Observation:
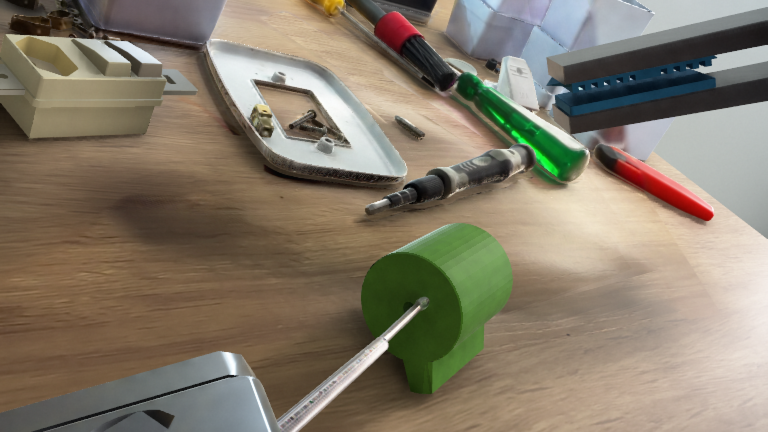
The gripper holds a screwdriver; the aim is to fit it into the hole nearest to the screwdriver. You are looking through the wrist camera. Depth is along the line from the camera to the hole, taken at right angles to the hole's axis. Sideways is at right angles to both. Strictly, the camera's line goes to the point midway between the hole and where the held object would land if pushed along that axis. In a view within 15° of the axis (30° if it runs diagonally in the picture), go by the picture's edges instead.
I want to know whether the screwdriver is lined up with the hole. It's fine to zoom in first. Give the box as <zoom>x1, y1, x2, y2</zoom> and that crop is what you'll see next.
<zoom>370, 240, 480, 350</zoom>
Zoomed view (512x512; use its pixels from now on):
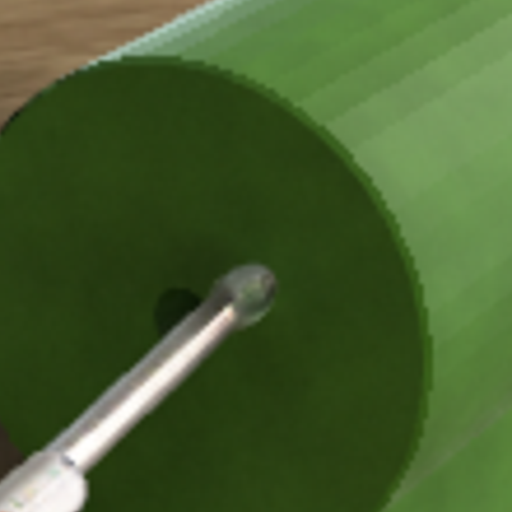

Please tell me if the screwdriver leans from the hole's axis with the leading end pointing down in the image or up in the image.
Up

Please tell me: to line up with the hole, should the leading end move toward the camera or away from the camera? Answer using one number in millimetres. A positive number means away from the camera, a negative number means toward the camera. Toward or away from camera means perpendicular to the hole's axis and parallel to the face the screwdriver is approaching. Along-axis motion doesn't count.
+7.7

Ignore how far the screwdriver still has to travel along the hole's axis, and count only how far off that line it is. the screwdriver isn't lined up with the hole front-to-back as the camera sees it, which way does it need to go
back, away from the camera
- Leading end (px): [258, 282]
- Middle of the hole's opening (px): [182, 320]
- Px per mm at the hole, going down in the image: 13.4

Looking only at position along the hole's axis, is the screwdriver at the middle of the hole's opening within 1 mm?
Yes
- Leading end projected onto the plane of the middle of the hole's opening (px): [259, 282]
